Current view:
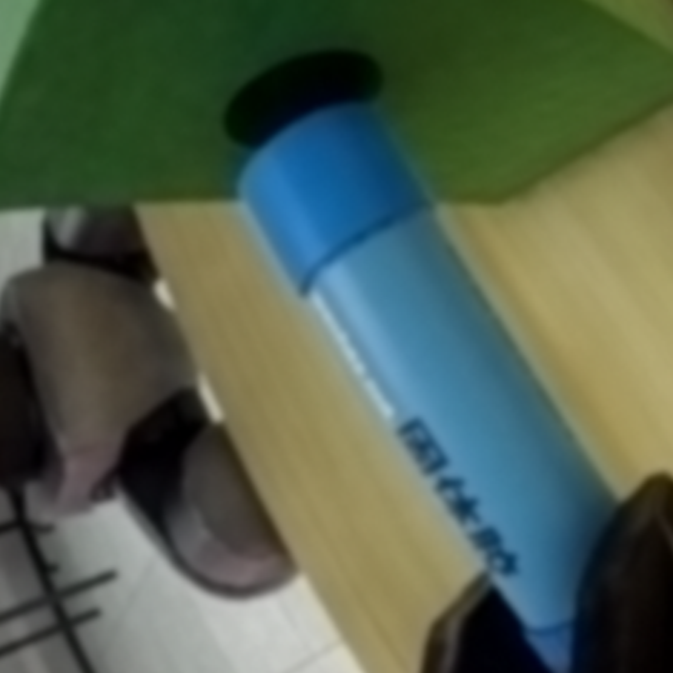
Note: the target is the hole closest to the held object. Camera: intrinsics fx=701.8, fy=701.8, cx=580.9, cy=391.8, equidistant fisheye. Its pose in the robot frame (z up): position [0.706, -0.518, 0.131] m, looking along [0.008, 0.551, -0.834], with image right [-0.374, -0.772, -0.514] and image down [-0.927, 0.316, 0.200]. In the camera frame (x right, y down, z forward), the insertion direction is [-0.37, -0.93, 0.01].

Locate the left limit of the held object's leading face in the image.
(238, 194)

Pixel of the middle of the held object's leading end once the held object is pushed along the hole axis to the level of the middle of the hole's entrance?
(296, 116)

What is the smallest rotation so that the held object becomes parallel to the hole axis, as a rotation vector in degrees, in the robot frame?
[0, 11, -6]

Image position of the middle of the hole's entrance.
(304, 102)

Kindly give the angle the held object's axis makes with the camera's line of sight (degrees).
67.0 degrees

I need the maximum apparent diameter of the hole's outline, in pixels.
169 px

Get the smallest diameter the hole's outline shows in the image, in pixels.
84 px

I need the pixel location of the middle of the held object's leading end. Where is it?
(307, 152)

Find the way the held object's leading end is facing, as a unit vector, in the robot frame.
[0.98, 0.10, 0.19]

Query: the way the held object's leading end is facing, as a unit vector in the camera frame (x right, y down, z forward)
[-0.54, -0.84, -0.10]

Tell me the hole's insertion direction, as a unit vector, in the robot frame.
[1.00, 0.00, 0.00]

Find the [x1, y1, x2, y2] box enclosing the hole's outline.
[222, 49, 383, 148]

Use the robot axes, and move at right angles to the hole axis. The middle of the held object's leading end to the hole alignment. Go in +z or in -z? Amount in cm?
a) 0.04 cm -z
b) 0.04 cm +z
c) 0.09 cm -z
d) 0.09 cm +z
d

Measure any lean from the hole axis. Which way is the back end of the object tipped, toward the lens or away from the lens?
Away from the lens

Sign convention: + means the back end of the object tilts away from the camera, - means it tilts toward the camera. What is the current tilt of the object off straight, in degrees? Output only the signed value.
+3.3

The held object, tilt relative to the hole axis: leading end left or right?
left

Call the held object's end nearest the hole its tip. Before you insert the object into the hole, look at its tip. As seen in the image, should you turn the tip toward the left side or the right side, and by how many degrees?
The right side, 11.8 degrees

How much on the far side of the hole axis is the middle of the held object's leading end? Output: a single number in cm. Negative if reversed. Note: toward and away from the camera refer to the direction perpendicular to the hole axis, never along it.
+0.34

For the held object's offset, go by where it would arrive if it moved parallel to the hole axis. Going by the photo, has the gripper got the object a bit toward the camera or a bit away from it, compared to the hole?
A bit away from the camera, 3.4 mm.

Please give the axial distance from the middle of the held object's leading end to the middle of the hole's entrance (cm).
0.75 cm

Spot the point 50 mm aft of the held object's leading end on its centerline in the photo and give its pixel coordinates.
(466, 408)
